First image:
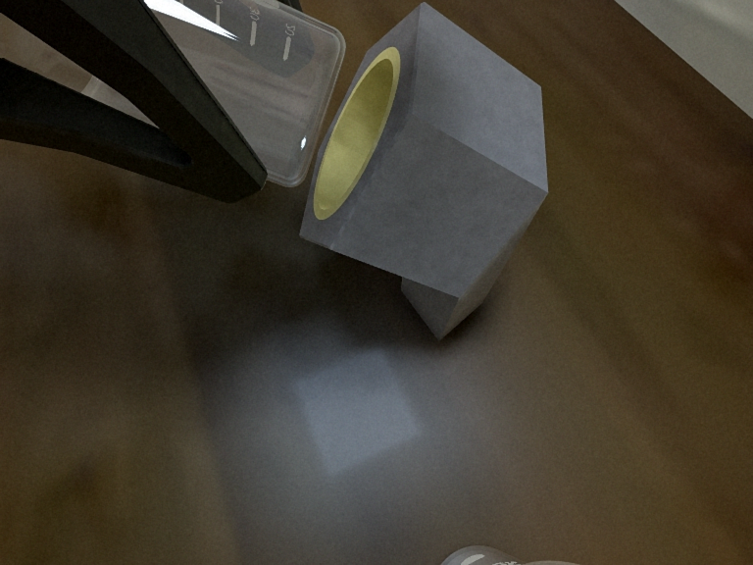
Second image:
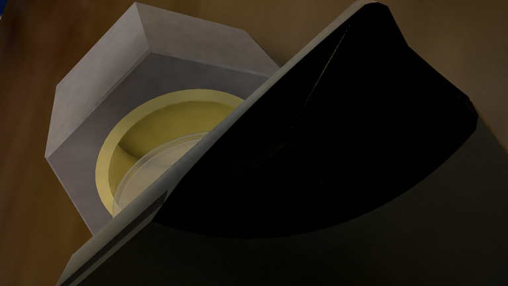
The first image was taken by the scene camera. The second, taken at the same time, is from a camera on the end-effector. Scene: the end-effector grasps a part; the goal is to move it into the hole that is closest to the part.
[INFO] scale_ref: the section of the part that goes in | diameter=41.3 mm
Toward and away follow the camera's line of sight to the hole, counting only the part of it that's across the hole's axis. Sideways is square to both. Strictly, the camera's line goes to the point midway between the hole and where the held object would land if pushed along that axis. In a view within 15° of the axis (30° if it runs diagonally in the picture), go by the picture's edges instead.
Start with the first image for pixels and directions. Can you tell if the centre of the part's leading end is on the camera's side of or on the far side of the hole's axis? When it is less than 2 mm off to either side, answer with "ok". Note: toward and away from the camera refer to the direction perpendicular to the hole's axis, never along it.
Camera's side
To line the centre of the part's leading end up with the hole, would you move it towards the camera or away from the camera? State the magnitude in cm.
Away, 0.25 cm
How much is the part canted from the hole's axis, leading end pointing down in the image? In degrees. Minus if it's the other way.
-5
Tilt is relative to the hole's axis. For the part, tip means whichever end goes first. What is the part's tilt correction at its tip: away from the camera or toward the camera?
The tip needs 11° away from the camera.
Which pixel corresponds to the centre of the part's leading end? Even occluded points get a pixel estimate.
(324, 118)
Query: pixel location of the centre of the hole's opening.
(350, 136)
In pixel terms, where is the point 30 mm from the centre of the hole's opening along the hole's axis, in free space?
(246, 82)
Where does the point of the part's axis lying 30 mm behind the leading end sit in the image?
(210, 71)
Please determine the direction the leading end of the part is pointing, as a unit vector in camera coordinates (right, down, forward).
[0.93, 0.30, 0.23]
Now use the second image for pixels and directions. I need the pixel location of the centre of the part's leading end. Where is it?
(194, 185)
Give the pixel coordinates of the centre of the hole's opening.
(192, 171)
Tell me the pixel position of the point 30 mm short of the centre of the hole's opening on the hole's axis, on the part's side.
(218, 252)
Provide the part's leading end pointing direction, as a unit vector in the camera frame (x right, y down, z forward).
[-0.37, -0.67, 0.65]
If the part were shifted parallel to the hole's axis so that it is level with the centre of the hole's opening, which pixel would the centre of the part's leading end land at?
(188, 164)
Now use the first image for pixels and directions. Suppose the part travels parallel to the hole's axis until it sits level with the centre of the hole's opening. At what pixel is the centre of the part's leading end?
(354, 133)
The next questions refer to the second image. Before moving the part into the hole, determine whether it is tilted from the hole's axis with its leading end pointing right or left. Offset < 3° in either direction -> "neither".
neither
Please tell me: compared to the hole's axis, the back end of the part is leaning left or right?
Right
